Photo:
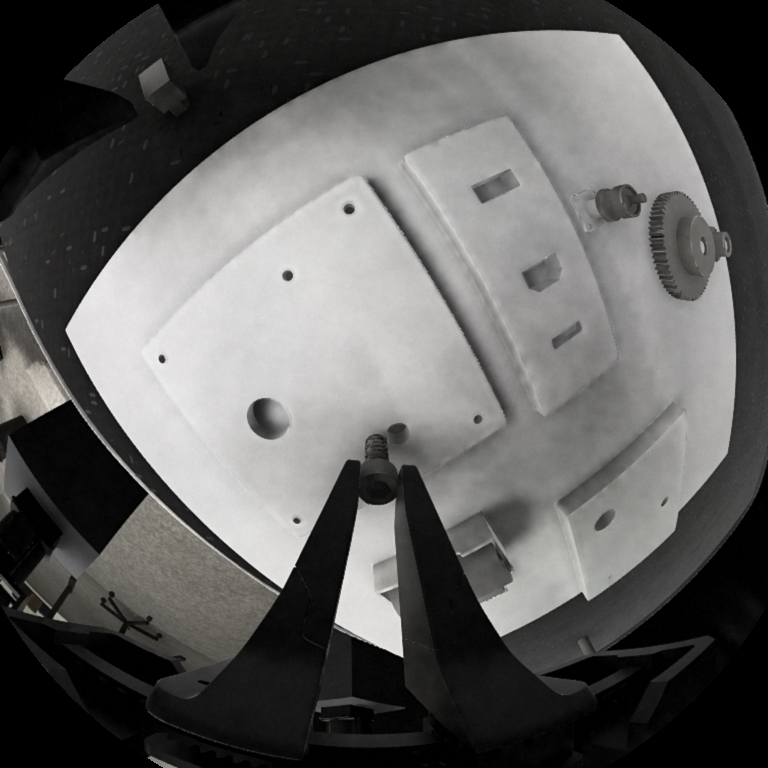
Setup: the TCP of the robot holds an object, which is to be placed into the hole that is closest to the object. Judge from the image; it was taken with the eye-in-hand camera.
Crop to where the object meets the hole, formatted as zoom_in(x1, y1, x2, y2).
zoom_in(330, 400, 450, 520)
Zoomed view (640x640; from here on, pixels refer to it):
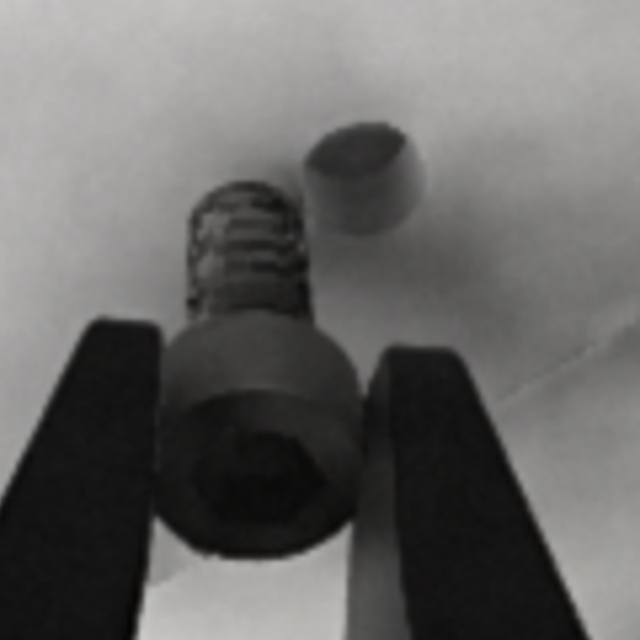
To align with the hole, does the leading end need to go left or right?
Right
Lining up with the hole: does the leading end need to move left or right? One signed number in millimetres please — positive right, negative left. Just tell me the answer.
+9
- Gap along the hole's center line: 2 mm
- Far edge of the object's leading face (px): (254, 275)
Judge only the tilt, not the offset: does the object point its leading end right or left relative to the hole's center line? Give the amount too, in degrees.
2° right
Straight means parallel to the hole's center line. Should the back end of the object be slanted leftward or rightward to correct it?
It should be slanted rightward.
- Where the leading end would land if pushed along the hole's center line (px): (243, 211)
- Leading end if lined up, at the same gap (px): (368, 196)
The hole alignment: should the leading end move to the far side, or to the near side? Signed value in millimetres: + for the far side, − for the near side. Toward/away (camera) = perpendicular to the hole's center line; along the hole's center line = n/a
-1
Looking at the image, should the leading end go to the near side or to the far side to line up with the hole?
Near side
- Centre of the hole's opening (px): (364, 181)
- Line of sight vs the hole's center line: 28°
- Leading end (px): (245, 227)
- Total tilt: 2°
